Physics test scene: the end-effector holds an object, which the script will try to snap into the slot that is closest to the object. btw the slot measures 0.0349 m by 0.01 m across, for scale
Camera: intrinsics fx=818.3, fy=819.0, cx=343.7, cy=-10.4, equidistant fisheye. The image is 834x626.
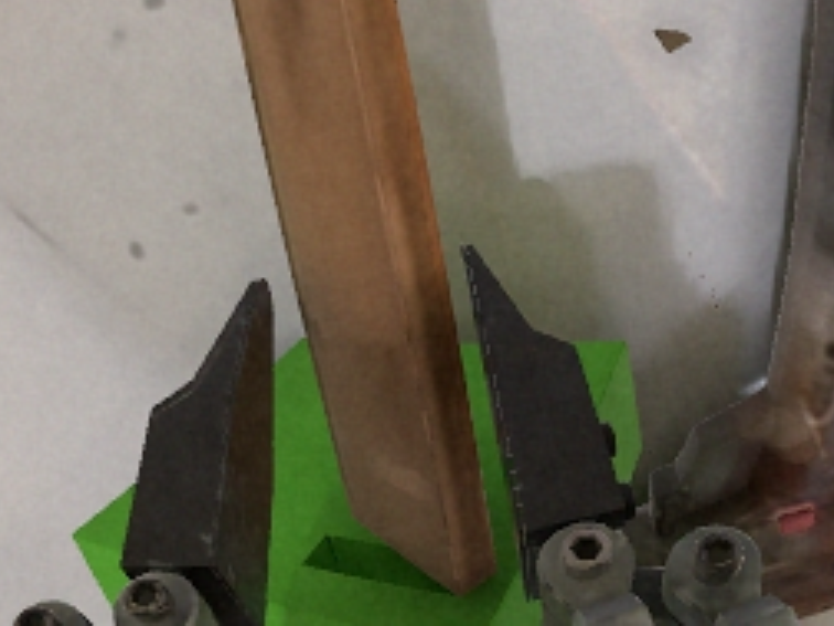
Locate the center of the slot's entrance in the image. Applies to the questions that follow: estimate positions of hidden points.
[388, 564]

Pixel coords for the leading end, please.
[420, 546]

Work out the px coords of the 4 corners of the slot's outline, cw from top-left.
[326, 534], [481, 559], [459, 596], [300, 564]

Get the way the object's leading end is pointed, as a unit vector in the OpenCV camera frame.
[0.19, 0.98, 0.04]

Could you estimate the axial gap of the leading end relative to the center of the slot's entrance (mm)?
4

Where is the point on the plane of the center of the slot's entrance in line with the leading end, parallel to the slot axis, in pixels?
[424, 559]

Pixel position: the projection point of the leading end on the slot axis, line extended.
[383, 551]

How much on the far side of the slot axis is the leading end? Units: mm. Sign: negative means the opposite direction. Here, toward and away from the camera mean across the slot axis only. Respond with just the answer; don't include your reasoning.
-2

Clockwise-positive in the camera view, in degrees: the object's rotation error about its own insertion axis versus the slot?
26°

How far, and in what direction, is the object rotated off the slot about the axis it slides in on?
26 degrees clockwise

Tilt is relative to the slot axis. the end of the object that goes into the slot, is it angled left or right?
left
